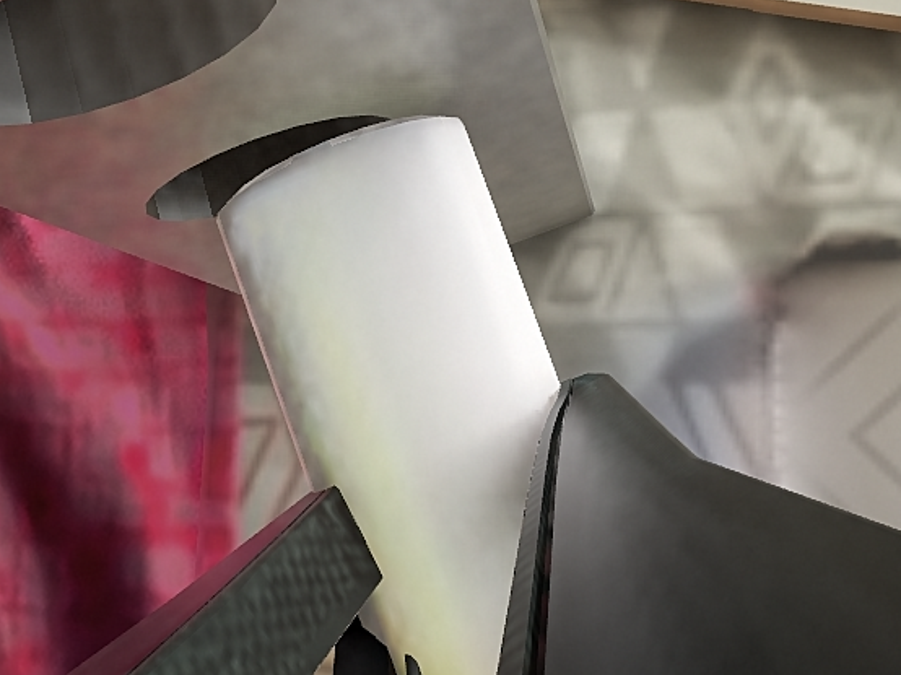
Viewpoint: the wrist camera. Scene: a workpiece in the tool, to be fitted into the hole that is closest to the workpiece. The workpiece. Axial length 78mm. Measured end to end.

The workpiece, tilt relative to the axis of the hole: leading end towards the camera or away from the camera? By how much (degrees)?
Towards, 4.6°
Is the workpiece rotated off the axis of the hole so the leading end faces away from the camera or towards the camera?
Towards
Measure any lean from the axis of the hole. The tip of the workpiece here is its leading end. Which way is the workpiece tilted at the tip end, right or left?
Left
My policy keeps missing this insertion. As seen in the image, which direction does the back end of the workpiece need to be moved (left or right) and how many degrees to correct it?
Left, 3.5 degrees
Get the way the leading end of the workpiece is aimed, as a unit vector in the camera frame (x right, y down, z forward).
[-0.34, -0.94, 0.07]
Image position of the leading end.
(334, 161)
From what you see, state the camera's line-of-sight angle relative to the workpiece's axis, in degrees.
70.2°
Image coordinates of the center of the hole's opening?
(271, 171)
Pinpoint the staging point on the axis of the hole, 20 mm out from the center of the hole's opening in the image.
(325, 363)
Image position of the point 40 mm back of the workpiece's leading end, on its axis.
(479, 566)
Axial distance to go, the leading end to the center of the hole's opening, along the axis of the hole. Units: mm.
2.5 mm
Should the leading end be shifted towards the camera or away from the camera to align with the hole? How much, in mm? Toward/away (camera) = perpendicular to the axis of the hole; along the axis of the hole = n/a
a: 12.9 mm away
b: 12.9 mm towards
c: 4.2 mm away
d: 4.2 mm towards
c
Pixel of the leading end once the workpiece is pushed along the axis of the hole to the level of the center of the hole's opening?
(327, 137)
